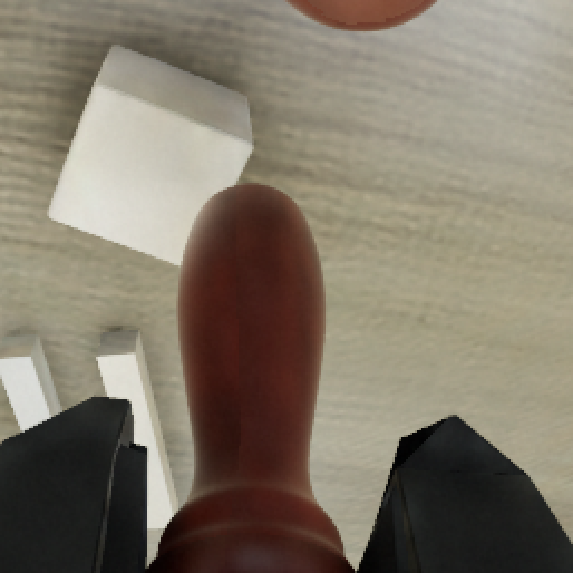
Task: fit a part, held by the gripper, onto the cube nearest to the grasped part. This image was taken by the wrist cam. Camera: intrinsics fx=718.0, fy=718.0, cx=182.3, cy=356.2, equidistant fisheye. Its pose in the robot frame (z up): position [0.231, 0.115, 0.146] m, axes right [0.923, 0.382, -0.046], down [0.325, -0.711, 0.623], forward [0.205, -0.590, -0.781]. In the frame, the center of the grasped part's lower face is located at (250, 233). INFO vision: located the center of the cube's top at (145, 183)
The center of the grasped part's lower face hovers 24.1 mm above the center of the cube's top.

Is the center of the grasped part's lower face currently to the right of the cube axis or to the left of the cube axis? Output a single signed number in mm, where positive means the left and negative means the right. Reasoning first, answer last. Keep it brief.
Leading end at (250, 233), cube at (145, 183)
Gap along the axis ≈ 24.1 mm
Pushed straight on, it lands at (245, 168)
Its miss has a component of 98.7 px to the right
Scale that way ≈ 5.68 px/mm
Offset = 98.7 / 5.68 = 17.4 mm
So: -17.4
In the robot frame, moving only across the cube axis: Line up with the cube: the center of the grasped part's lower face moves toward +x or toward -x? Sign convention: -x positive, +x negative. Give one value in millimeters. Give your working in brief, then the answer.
Move to the right ≈ -17.4 mm, along [0.95, 0.32, 0.00]
Move away from the viewer ≈ 4.4 mm, along [0.32, -0.95, 0.00]
x: -17.4 × 0.95 + 4.4 × 0.32 = -15.1 mm
So: 15.1
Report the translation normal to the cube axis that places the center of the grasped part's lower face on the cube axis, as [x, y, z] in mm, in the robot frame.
[-15.0, -9.9, 0.0]
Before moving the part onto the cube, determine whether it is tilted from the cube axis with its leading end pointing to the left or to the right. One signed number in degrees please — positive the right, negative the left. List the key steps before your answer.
Leading end at (250, 233)
50 mm back along its center line: (251, 490)
If it were straight, that would be at (265, 500)
The difference has a component of 16.0 px to the left
At about 10.89 px/mm, that's 16.0 / 10.89 = 1.5 mm
Its tail end leans asin(1.5 / 50) = 2° that way, so its leading end points to the right
So: 2
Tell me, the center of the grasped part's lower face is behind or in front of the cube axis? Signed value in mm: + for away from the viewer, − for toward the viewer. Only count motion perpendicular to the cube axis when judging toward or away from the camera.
-4.4
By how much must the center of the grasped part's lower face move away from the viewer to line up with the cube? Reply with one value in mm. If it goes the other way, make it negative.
4.4
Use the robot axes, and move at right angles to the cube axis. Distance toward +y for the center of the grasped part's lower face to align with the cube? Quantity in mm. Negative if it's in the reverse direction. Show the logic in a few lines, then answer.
Move to the right ≈ -17.4 mm, along [0.95, 0.32, 0.00]
Move away from the viewer ≈ 4.4 mm, along [0.32, -0.95, 0.00]
y: -17.4 × 0.32 + 4.4 × -0.95 = -9.7 mm
So: -9.7
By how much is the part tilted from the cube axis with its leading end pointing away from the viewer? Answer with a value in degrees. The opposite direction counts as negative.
1
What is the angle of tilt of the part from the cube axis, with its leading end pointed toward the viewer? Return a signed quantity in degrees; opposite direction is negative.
-1
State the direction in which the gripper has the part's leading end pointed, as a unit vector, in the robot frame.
[0.04, -0.01, -1.00]
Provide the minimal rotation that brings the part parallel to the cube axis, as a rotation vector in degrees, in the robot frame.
[1, 2, 0]
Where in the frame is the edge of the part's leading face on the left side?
(192, 228)
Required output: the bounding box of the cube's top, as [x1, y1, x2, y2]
[44, 82, 255, 273]
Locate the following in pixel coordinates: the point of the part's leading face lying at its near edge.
(257, 180)
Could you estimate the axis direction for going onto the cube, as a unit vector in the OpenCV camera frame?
[0.05, -0.62, 0.78]
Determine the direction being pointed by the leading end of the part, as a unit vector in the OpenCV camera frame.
[0.07, -0.60, 0.80]
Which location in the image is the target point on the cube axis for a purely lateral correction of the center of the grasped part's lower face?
(131, 250)
